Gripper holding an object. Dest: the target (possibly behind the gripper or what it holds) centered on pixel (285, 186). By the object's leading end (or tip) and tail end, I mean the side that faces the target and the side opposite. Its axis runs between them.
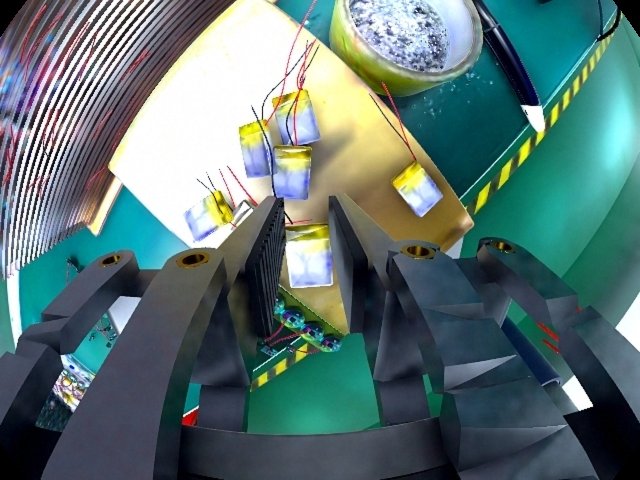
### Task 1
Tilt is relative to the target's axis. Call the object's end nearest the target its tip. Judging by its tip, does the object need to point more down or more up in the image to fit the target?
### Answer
up
